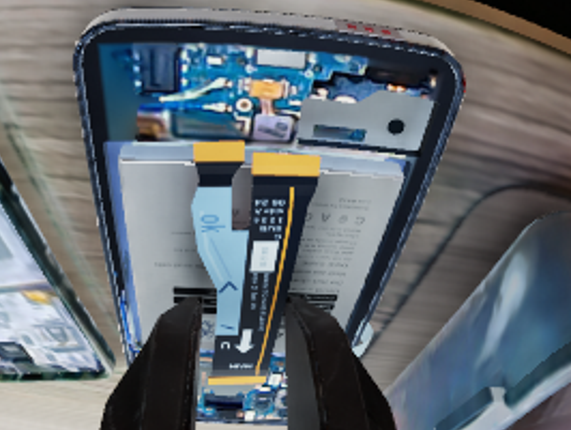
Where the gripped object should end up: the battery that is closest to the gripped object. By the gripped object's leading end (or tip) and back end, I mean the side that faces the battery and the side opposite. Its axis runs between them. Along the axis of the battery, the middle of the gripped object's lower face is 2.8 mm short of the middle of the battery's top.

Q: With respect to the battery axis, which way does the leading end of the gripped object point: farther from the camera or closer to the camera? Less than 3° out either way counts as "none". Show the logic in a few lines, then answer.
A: If it were straight, the gripped object would be seen about 52° from end-on
It's seen about 52° from end-on
Its back end leans 52 - 52 = 0°
=> none
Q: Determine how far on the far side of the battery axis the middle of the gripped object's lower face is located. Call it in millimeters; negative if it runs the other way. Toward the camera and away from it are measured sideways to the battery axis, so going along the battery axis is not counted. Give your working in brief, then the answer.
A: Leading end at (250, 297), battery at (250, 277)
Gap along the axis ≈ 2.8 mm
Pushed straight on, it lands at (250, 288)
Its miss has a component of 11.2 px farther from the camera
Scale that way ≈ 2.54 px/mm
Offset = 11.2 / 2.54 = 4.4 mm
=> 4.4
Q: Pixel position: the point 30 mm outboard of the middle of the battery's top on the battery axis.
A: (251, 385)
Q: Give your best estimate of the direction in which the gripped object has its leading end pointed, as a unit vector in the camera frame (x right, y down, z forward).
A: [0.02, -0.76, 0.64]
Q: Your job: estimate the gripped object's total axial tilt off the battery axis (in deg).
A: 2
